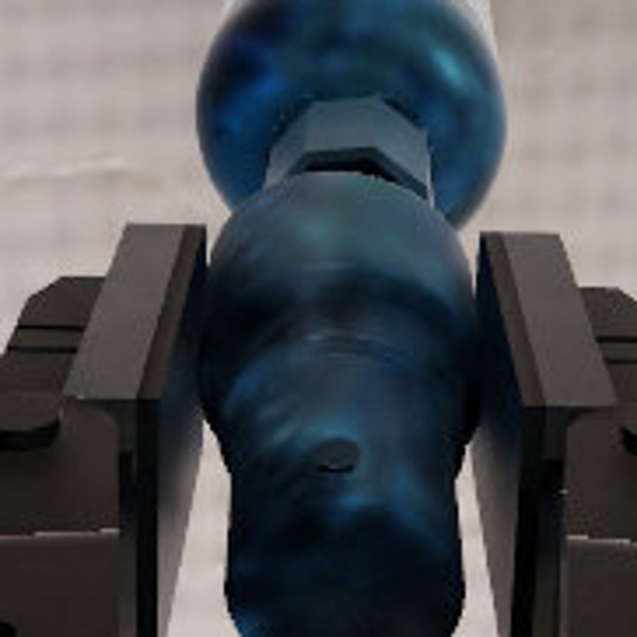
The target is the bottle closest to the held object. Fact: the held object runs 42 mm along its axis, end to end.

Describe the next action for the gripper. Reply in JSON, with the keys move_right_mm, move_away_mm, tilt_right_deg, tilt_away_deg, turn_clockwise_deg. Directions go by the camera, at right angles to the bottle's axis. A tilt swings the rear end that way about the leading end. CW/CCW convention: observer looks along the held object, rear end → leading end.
{"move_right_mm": 0.4, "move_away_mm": 4.6, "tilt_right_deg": -1, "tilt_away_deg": -8, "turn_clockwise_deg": 0}
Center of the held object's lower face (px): (340, 282)
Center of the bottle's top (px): (347, 229)
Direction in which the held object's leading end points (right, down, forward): [-0.03, -0.41, 0.91]
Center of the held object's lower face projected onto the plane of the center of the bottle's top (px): (345, 188)
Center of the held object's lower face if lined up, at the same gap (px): (343, 327)
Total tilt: 8°
